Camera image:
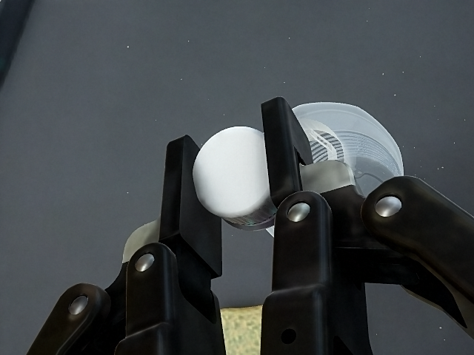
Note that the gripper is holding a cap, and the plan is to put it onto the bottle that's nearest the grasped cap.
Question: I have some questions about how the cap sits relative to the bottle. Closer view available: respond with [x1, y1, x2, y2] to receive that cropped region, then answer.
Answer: [190, 120, 380, 310]
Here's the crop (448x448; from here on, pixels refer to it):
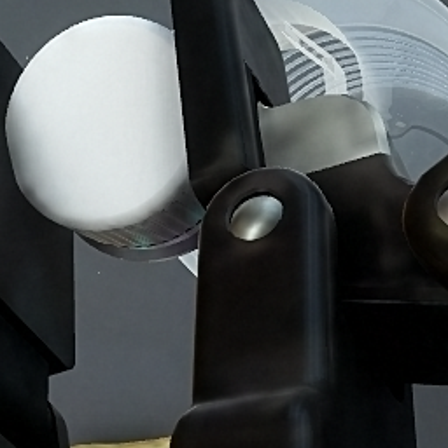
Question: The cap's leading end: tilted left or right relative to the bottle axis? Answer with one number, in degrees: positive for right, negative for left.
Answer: 6
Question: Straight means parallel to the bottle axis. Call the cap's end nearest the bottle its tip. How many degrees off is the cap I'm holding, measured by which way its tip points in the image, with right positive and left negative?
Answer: 6°
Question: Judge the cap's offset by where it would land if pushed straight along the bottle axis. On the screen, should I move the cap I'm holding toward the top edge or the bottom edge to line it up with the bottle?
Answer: top
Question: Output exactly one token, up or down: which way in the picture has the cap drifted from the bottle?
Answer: down
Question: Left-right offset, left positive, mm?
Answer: 10.2 mm
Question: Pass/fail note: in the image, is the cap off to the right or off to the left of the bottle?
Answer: Off to the left
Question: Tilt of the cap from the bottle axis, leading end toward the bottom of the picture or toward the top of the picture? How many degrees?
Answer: 7 degrees down
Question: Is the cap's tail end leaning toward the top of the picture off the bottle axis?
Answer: yes
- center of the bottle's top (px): (261, 96)
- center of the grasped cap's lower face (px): (153, 153)
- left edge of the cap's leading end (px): (53, 159)
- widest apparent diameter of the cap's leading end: 222 px
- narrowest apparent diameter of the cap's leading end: 200 px
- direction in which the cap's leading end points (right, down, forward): [0.39, 0.25, 0.89]
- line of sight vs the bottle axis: 14 degrees
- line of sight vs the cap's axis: 26 degrees
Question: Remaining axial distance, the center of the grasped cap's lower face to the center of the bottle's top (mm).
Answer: Can't tell exactly from nearly end-on: roughly 9 to 28 mm. A look from the side would help.
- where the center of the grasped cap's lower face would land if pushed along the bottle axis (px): (188, 167)
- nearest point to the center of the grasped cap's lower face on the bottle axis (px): (233, 74)
